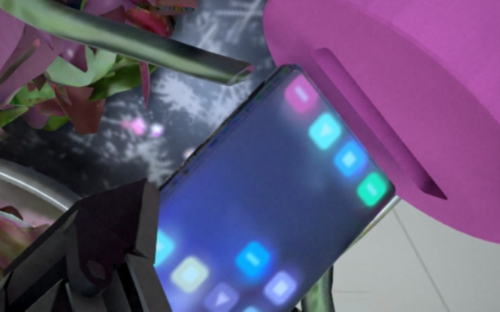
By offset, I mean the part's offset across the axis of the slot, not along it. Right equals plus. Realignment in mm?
8.6 mm
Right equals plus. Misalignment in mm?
-8.6 mm
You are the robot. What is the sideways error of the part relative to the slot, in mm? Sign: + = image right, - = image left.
-8.6 mm
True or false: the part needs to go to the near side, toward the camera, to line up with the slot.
True
